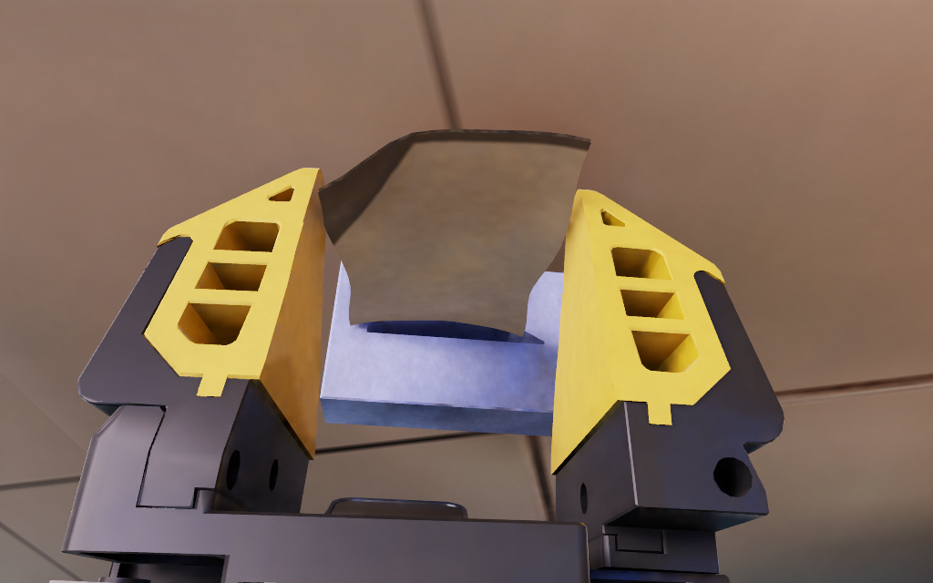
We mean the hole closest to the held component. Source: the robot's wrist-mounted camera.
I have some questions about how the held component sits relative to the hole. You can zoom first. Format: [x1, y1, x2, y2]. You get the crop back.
[160, 0, 650, 490]
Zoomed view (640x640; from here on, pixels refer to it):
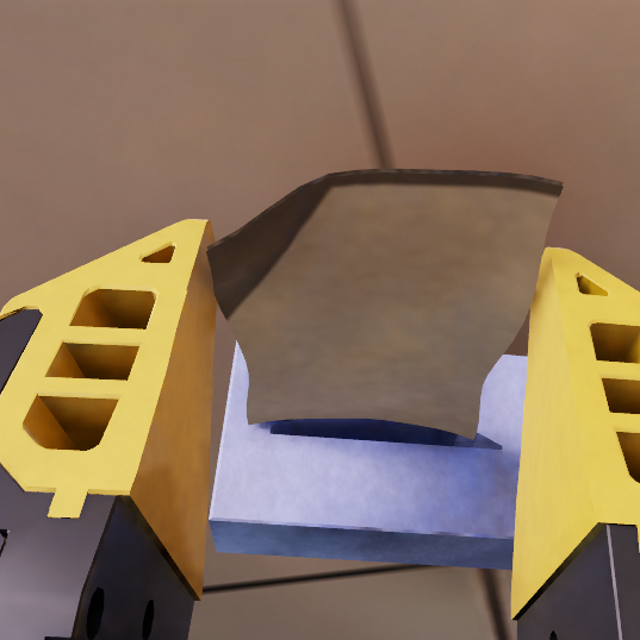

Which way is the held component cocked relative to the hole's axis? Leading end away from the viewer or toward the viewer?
away

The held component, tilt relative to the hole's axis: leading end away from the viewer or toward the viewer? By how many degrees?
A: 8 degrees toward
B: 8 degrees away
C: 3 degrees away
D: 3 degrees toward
B

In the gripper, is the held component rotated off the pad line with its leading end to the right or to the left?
left

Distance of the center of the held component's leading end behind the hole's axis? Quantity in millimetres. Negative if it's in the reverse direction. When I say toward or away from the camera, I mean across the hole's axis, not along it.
0

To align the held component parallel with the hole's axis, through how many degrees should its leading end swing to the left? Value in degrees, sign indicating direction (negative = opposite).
-1

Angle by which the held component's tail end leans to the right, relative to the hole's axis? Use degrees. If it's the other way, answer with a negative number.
+1
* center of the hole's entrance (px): (387, 430)
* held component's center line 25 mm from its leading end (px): (367, 386)
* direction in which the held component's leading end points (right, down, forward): [-0.09, 0.39, 0.92]
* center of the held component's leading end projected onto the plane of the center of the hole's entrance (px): (361, 425)
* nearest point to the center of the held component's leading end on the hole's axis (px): (387, 429)
